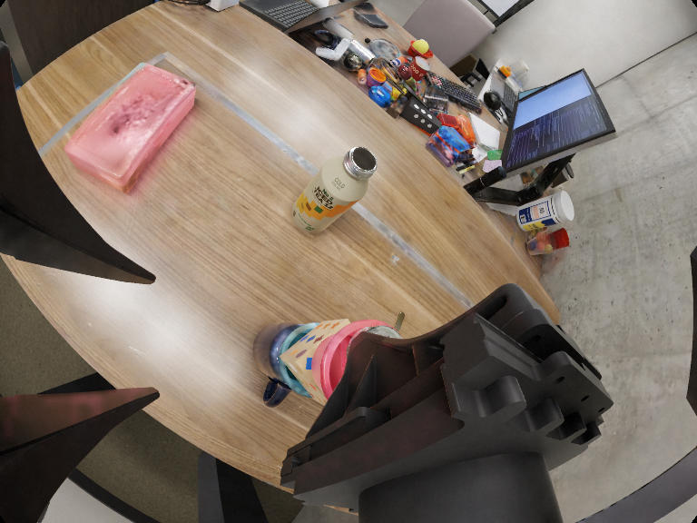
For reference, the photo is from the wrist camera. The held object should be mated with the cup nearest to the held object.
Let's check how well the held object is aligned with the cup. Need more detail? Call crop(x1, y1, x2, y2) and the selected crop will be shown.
crop(280, 250, 490, 460)
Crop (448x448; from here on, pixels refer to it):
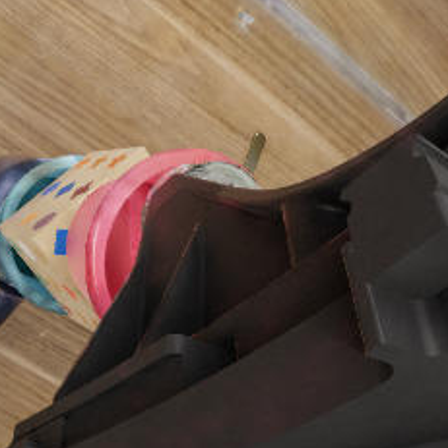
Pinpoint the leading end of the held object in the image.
[192, 222]
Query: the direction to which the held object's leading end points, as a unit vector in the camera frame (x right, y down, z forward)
[-0.45, 0.22, 0.87]
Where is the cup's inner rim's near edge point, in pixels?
[106, 245]
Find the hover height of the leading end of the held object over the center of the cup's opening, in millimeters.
4.0 mm
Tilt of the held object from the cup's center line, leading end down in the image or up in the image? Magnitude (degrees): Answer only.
0°
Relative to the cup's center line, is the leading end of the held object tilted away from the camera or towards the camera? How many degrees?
0°
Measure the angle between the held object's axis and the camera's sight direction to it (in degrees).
31°
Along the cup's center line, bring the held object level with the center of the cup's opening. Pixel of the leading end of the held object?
[185, 222]
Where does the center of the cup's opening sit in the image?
[193, 258]
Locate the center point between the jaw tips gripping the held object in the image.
[173, 187]
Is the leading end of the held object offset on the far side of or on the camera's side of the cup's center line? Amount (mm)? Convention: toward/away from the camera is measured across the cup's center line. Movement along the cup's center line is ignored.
camera's side, 5.0 mm
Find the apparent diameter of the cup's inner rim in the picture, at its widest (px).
186 px
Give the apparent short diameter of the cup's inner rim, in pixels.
163 px
